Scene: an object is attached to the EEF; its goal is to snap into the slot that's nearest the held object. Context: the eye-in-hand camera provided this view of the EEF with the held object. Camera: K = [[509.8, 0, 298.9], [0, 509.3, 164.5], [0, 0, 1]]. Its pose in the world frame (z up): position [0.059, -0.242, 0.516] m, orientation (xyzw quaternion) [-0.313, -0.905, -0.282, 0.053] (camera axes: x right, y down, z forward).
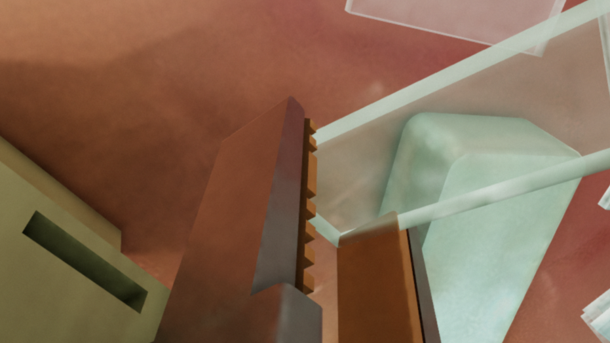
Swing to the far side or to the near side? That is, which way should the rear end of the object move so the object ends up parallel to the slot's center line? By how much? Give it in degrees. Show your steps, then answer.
If it were straight, the object would be seen about 63° from end-on
It's seen about 53° from end-on
Its rear end leans 63 - 53 = 10° to the near side, so its leading end points to the far side
Final answer: Far side, 10°

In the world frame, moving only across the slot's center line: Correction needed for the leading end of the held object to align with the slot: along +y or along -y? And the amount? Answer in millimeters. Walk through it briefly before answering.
Move toward the bottom of the picture ≈ -3.0 mm, along [0.28, 0.76, 0.59]
Move to the far side ≈ -21.7 mm, along [-0.32, 0.66, -0.68]
y: -3.0 × 0.76 + -21.7 × 0.66 = -16.6 mm
Final answer: -y, 16.6 mm

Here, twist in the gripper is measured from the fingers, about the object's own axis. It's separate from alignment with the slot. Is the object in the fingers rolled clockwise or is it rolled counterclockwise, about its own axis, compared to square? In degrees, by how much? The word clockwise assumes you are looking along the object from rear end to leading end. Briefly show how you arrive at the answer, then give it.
Across its leading end, its midline runs from (251, 168) to (339, 240)
Square in the fingers, that would run from (251, 167) to (339, 241)
So it's rolled about 1° counterclockwise
Final answer: Counterclockwise, 1°

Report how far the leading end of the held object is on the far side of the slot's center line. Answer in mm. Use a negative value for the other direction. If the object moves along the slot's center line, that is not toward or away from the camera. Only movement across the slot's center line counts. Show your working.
Leading end at (298, 206), slot at (91, 265)
Gap along the axis ≈ 31.7 mm
Pushed straight in, it lands at (175, 250)
Its miss has a component of 83.6 px to the far side
Scale that way ≈ 3.85 px/mm
Offset = 83.6 / 3.85 = 21.7 mm
Final answer: 21.7

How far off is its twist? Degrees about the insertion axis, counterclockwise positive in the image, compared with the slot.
+2

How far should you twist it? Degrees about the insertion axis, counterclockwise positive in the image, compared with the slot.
-2

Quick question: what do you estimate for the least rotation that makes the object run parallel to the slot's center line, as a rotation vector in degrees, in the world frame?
[-3, -7, -7]

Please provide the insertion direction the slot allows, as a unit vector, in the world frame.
[0.90, 0.00, -0.43]

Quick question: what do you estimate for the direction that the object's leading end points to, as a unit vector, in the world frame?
[0.84, 0.13, -0.53]

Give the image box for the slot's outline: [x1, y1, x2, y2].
[21, 210, 148, 314]

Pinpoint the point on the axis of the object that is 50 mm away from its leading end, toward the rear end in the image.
(580, 99)

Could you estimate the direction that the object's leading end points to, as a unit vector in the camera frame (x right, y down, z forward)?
[-0.75, 0.33, 0.58]
